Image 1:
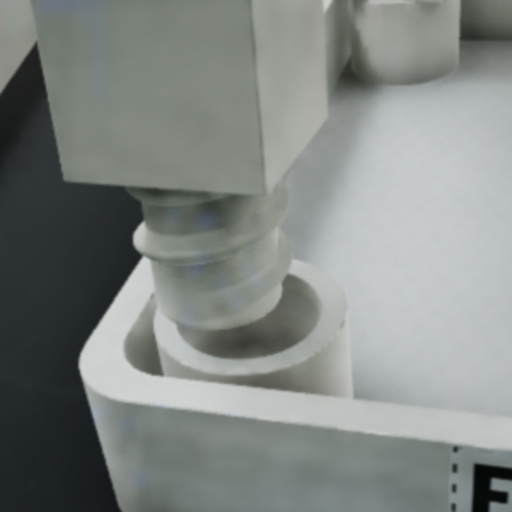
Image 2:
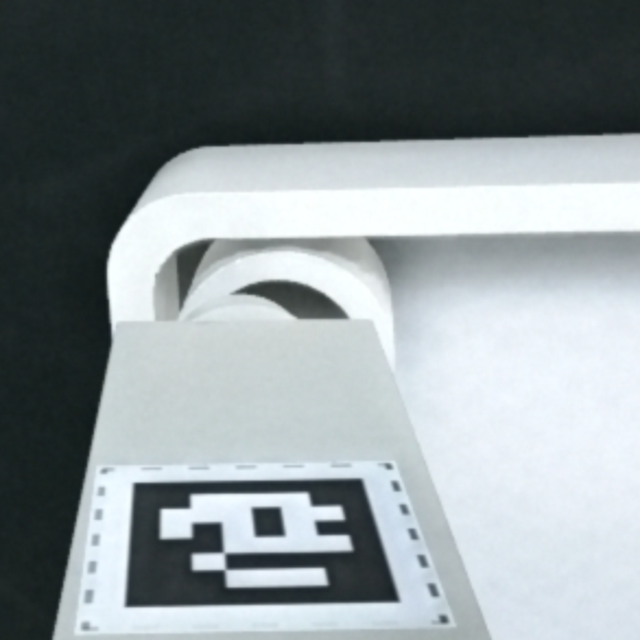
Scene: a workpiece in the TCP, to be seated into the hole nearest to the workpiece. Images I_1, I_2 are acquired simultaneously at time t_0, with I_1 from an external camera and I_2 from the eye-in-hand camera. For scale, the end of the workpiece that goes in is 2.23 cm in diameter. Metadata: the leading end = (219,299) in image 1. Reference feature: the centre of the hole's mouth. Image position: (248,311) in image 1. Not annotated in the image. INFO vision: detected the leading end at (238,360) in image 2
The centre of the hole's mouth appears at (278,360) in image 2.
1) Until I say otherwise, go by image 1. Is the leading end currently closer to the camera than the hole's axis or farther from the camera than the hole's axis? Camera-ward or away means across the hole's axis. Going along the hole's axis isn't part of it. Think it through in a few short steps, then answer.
Image 1: leading end at (219,299), hole at (248,311)
Image 2: leading end at (238,360), hole at (278,360)
Let g be the gap along the axis, d the offset away from image 1's camera, and s the offset to the right in image 1
s ≈ -4.3 mm
In image 1 it looks 2.5 mm out along the axis: 0.8 g + 0.6 d + 0.01 s = 2.5
In image 2 it looks -5.6 mm across the axis (right is positive): 0.85 d + 0.53 s = -5.6
Solving: g = 6.1 mm, d = -3.9 mm
Answer: Closer
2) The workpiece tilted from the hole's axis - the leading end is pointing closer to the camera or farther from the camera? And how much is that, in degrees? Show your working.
Leading end at (219,299)
30 mm back along its center line: (199,120)
If it were straight, that would be at (192,130)
The difference has a component of 9.6 px farther from the camera
At about 3.06 px/mm, that's 9.6 / 3.06 = 3.1 mm
Its tail end leans asin(3.1 / 30) = 6° that way, so its leading end points closer to the camera
Answer: Closer, 6°
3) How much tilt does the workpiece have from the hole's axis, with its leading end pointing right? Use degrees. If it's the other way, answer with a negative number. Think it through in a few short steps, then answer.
Leading end at (219,299)
30 mm back along its center line: (199,120)
If it were straight, that would be at (192,130)
The difference has a component of 8.2 px right
At about 6.99 px/mm, that's 8.2 / 6.99 = 1.2 mm
Its tail end leans asin(1.2 / 30) = 2° that way, so its leading end points left
Answer: -2
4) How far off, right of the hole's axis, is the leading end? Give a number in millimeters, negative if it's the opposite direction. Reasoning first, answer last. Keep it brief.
Leading end at (219,299), hole at (248,311)
Gap along the axis ≈ 6.1 mm
Pushed straight in, it lands at (224,329)
Its miss has a component of 26.1 px left
Scale that way ≈ 6.02 px/mm
Offset = 26.1 / 6.02 = 4.3 mm
Answer: -4.3
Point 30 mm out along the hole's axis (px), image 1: (226,152)
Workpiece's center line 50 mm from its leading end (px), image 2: (250,533)
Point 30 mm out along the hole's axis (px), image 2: (264,449)
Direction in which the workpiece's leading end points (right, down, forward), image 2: [0.01, -0.46, 0.89]
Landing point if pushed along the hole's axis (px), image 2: (242,344)
